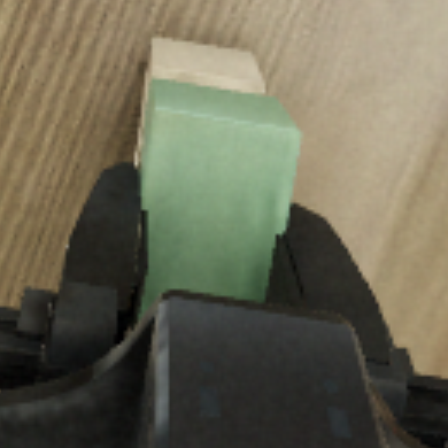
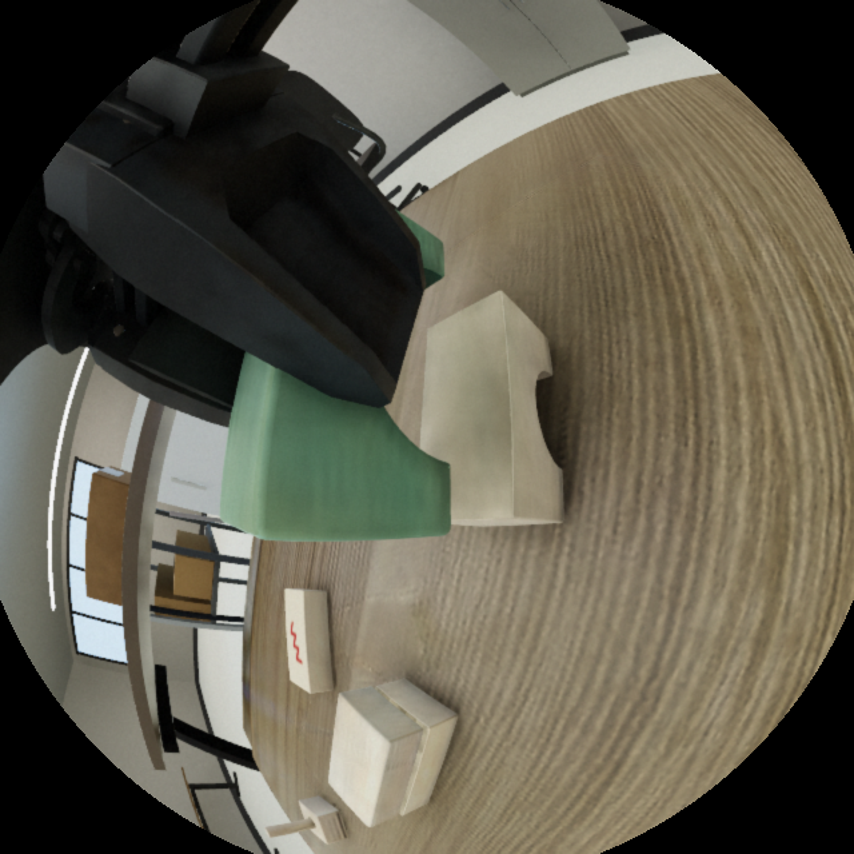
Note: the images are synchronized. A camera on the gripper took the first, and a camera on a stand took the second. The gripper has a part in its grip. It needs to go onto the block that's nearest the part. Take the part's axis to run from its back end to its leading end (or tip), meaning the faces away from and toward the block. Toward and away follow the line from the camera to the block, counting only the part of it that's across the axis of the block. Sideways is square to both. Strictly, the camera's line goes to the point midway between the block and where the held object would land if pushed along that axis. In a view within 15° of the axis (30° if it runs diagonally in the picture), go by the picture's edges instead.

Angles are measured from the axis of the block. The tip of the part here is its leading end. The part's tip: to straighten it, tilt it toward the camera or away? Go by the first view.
Toward, by 5°.
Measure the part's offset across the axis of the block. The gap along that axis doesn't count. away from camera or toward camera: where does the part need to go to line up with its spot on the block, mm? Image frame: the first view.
away from camera, 4 mm
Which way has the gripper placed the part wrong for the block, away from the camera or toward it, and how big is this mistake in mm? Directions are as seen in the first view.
Toward the camera, 4 mm.
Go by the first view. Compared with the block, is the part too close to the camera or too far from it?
Too close
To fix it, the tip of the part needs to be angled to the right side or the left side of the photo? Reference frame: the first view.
It needs to be angled to the right side.
